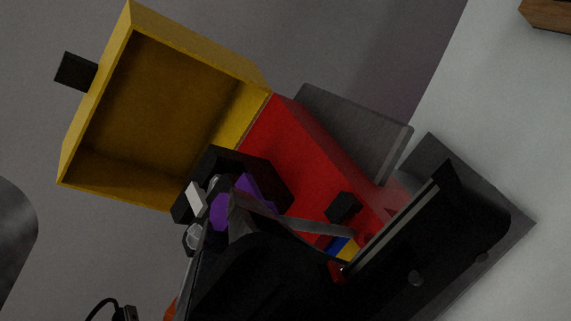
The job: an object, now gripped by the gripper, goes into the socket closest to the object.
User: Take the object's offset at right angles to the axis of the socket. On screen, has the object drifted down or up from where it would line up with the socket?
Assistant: Up

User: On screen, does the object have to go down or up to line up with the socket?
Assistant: Down

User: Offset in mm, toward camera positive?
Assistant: -6.6 mm
